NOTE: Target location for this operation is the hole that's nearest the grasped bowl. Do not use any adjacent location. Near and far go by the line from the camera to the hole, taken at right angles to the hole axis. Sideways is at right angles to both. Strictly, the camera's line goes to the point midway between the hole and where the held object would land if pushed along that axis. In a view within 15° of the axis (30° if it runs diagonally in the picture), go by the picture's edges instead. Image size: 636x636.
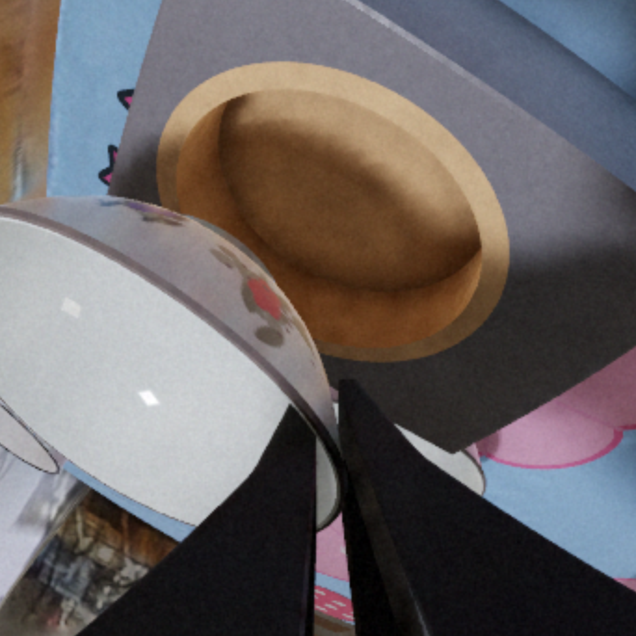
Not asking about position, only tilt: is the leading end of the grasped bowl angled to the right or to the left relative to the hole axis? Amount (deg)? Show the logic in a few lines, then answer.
Leading end at (200, 286)
30 mm back along its center line: (129, 385)
If it were straight, that would be at (126, 387)
The difference has a component of 1.9 px to the right
At about 5.21 px/mm, that's 1.9 / 5.21 = 0.4 mm
Its tail end leans asin(0.4 / 30) = 1° that way, so its leading end points to the left
So: Left, 1°

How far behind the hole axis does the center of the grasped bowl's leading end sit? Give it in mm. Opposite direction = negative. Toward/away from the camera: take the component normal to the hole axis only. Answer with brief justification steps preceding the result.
Leading end at (200, 286), hole at (317, 237)
Gap along the axis ≈ 24.4 mm
Pushed straight in, it lands at (249, 220)
Its miss has a component of 22.8 px away from the viewer
Scale that way ≈ 2.76 px/mm
Offset = 22.8 / 2.76 = 8.3 mm
So: 8.3

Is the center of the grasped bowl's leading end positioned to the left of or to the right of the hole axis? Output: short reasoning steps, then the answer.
Leading end at (200, 286), hole at (317, 237)
Gap along the axis ≈ 24.4 mm
Pushed straight in, it lands at (249, 220)
Its miss has a component of 66.1 px to the left
Scale that way ≈ 4.12 px/mm
Offset = 66.1 / 4.12 = 16.0 mm
So: Left

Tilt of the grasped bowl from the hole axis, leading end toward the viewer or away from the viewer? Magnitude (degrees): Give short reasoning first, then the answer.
Leading end at (200, 286)
30 mm back along its center line: (129, 385)
If it were straight, that would be at (126, 387)
The difference has a component of 3.3 px toward the viewer
At about 1.87 px/mm, that's 3.3 / 1.87 = 1.8 mm
Its tail end leans asin(1.8 / 30) = 3° that way, so its leading end points away from the viewer
So: Away, 3°

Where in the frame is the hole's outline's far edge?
(260, 312)

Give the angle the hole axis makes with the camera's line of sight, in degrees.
47°
